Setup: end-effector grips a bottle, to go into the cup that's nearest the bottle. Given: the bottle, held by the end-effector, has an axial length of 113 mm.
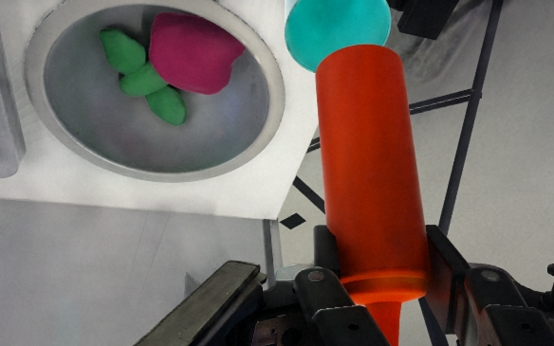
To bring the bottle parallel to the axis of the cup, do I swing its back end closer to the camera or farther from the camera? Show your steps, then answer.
If it were straight, the bottle would be seen about 39° from end-on
It's seen about 55° from end-on
Its back end leans 55 - 39 = 16° farther from the camera, so its leading end points closer to the camera
Final answer: Closer

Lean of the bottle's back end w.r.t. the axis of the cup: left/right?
Left
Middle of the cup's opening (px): (338, 31)
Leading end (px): (358, 70)
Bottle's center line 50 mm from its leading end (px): (370, 183)
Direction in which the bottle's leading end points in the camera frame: [-0.04, -0.93, 0.36]
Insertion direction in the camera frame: [-0.11, -0.78, 0.62]
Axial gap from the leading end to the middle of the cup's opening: 29.6 mm
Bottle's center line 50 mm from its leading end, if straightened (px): (386, 160)
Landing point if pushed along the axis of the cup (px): (345, 30)
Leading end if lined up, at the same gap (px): (350, 72)
